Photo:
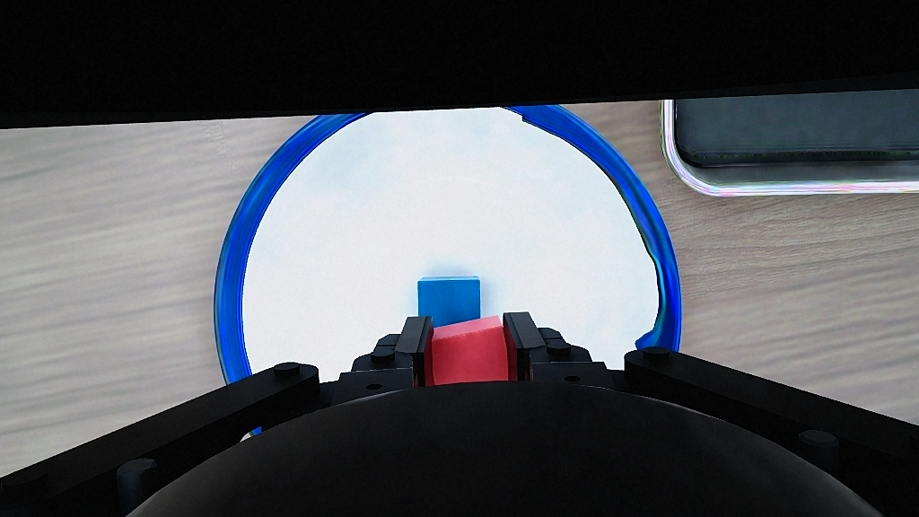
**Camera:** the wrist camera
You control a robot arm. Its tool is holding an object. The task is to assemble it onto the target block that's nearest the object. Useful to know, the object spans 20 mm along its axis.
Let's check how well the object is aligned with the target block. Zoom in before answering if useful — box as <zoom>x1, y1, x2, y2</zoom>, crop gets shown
<zoom>380, 250, 610, 480</zoom>
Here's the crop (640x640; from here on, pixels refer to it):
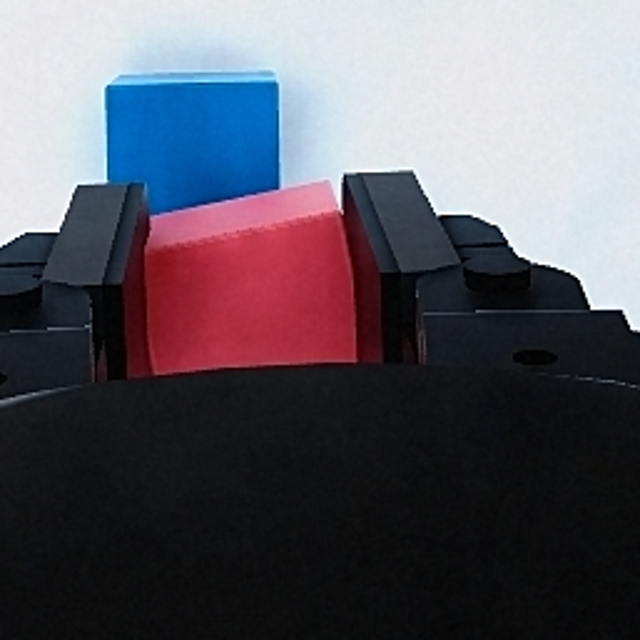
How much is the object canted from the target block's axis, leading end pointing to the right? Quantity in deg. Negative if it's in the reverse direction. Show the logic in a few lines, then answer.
Leading end at (254, 290)
20 mm back along its center line: (255, 335)
If it were straight, that would be at (255, 331)
The difference has a component of 0.3 px to the right
At about 10.73 px/mm, that's 0.3 / 10.73 = 0.0 mm
Its tail end leans asin(0.0 / 20) = 0° that way
Answer: 0
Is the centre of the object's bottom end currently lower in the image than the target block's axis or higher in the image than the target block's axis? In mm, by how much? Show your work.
Leading end at (254, 290), target block at (193, 170)
Gap along the axis ≈ 21.0 mm
Pushed straight on, it lands at (253, 256)
Its miss has a component of 86.2 px toward the bottom of the picture
Scale that way ≈ 8.58 px/mm
Offset = 86.2 / 8.58 = 10.0 mm
Answer: Lower, 10.0 mm
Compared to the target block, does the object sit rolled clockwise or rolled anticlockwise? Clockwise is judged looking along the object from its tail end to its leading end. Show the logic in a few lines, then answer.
Across its leading end, its midline runs from (159, 310) to (349, 271)
Matched to the target block, that would run from (157, 292) to (351, 288)
So it's rolled about 10° anticlockwise
Answer: Anticlockwise
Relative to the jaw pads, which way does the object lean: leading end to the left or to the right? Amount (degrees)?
Right, 1°
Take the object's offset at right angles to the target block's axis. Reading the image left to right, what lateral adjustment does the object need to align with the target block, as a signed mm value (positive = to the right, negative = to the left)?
-7.0 mm
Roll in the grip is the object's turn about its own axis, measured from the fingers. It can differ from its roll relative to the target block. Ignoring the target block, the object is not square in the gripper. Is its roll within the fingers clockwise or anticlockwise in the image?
Anticlockwise
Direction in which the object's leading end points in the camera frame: [0.01, -0.06, 1.00]
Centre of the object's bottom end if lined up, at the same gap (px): (187, 194)
